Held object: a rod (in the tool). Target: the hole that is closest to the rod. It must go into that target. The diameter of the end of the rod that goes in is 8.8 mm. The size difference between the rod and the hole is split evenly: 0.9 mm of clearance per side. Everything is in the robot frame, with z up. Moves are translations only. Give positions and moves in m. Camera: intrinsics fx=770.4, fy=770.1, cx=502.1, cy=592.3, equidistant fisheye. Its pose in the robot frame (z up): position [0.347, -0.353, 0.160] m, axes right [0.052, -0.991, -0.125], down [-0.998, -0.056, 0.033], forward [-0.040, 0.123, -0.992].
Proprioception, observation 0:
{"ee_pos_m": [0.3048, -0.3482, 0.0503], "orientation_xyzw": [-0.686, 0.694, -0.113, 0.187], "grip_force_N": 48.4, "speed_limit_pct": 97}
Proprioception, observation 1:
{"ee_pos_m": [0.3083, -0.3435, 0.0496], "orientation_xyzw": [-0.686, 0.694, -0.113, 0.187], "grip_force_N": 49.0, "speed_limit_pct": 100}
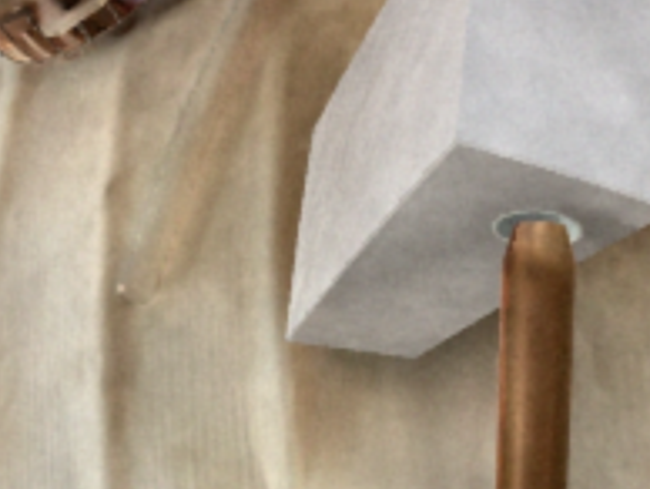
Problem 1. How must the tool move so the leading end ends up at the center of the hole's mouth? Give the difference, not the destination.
[0.0030, 0.0011, -0.0077]
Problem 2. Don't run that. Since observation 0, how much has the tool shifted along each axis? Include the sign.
[0.0035, 0.0047, -0.0007]
